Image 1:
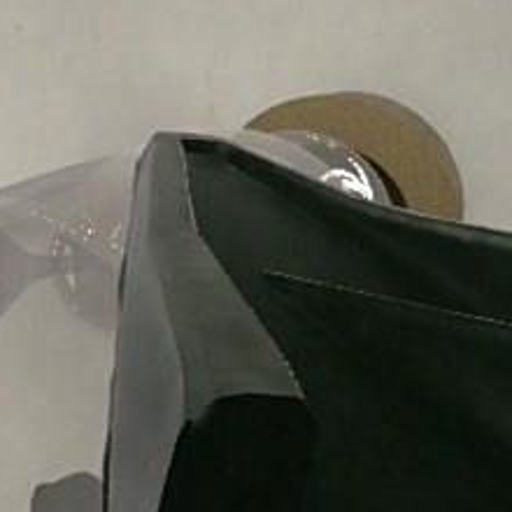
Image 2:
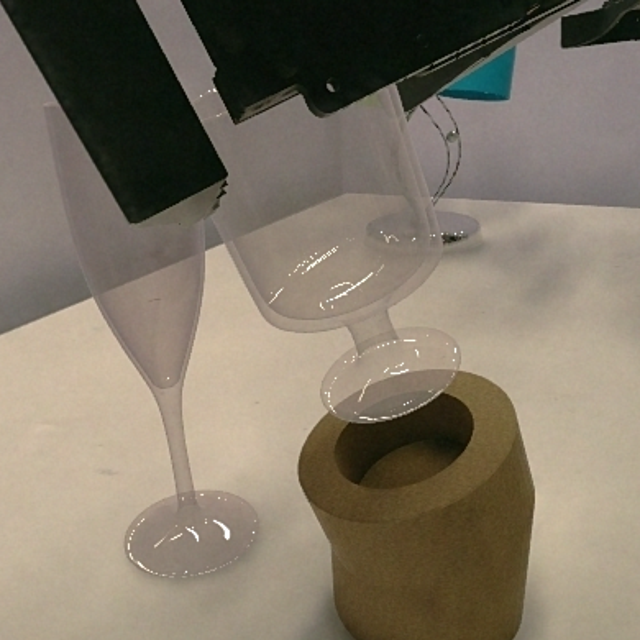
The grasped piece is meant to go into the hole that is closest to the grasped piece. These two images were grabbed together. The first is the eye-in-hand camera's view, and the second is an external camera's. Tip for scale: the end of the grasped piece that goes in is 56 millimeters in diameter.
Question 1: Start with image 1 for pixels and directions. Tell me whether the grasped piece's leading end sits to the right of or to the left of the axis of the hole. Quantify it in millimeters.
Left, 1.5 mm

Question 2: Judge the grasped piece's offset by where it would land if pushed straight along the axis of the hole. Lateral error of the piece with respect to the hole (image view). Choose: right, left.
Left

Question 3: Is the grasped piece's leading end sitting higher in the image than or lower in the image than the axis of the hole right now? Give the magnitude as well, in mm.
Higher, 7.7 mm

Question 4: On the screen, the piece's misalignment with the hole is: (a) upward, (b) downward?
(a) upward

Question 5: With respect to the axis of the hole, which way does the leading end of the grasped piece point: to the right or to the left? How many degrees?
Right, 1 degree

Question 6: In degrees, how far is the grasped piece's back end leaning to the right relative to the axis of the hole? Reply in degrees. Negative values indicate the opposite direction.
-1

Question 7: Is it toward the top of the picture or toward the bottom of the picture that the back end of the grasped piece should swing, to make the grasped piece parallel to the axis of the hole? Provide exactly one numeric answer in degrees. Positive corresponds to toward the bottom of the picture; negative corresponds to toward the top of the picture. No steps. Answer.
-1

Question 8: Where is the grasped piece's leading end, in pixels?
(300, 224)

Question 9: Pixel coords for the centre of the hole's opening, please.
(325, 229)

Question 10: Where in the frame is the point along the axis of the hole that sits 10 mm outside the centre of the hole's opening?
(318, 237)

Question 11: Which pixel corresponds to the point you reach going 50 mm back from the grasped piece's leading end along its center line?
(231, 283)

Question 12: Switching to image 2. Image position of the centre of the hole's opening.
(401, 436)

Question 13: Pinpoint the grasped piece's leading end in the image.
(390, 376)

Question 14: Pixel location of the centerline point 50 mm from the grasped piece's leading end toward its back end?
(345, 263)

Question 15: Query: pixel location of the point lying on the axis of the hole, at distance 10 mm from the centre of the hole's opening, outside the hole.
(394, 417)

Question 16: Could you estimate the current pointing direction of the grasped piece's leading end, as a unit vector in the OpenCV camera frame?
[0.36, 0.77, 0.53]

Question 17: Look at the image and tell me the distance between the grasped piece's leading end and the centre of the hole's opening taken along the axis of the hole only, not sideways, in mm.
23.8 mm

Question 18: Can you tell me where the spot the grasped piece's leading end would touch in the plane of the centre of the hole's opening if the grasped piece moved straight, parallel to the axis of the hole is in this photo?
(407, 423)

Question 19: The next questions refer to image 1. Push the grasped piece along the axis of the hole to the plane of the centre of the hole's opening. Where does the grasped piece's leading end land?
(321, 207)

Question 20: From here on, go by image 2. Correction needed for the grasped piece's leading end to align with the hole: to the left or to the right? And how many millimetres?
Left, 4.1 mm
